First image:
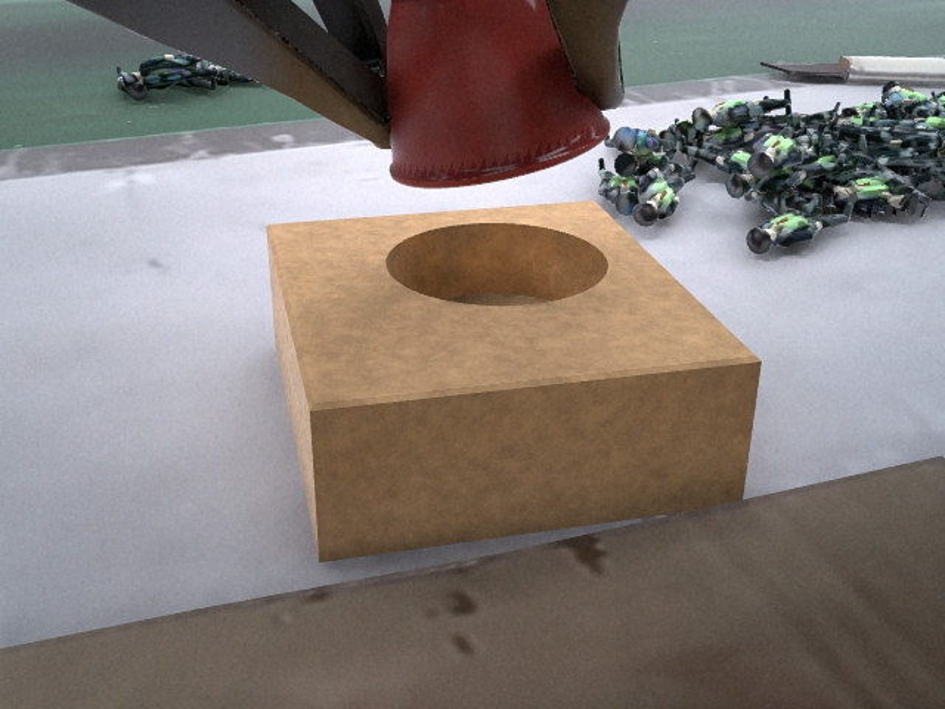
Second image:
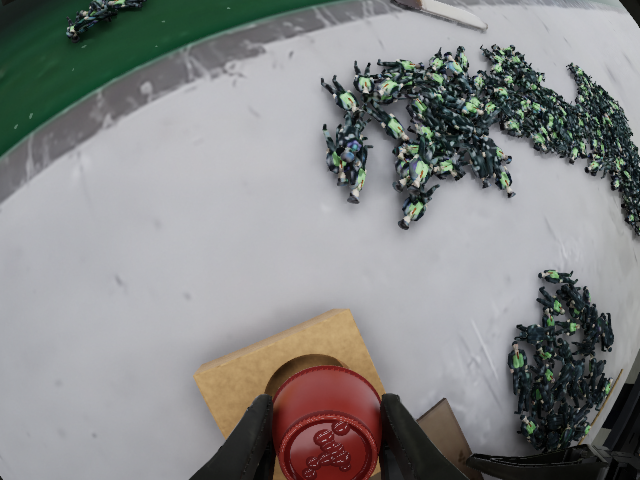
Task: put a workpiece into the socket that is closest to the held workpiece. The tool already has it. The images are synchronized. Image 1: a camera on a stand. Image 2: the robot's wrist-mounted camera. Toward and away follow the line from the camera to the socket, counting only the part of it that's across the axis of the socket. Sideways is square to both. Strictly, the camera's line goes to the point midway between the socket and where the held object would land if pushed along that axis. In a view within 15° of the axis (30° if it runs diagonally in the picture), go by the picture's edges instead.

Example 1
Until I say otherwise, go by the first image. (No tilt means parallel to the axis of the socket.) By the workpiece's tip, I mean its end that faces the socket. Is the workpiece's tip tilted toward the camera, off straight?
Yes.

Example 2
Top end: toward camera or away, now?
away

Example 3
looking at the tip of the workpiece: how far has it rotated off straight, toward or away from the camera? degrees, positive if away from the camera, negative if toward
-2°

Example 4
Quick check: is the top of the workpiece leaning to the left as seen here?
Yes.

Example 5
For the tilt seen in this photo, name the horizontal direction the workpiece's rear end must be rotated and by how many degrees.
Right, 13°

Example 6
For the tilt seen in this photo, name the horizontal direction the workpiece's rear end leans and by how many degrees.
Left, 13°
